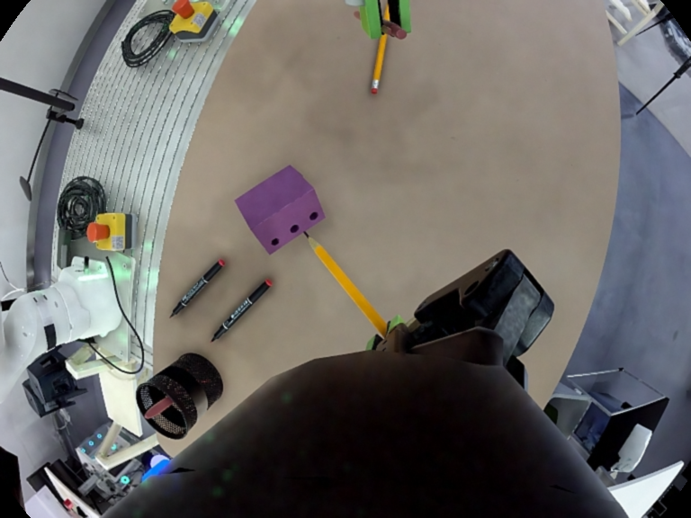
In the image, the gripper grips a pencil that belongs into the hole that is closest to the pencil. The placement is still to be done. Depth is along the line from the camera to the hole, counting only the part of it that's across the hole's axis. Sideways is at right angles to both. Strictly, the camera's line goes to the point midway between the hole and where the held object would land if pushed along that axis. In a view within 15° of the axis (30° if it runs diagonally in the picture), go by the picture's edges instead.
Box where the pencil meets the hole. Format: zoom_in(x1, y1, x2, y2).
zoom_in(260, 180, 360, 280)
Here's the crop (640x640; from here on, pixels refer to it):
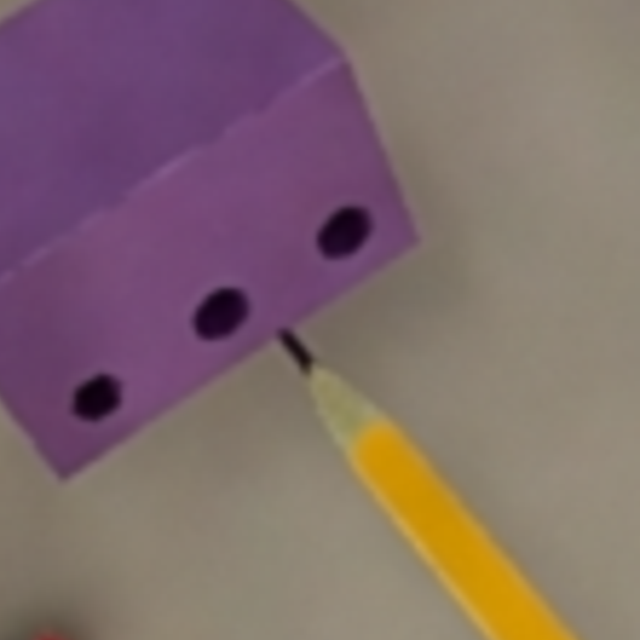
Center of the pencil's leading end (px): (281,331)
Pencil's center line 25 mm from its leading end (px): (371,441)
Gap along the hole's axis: 8.1 mm
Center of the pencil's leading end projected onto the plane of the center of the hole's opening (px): (254,297)
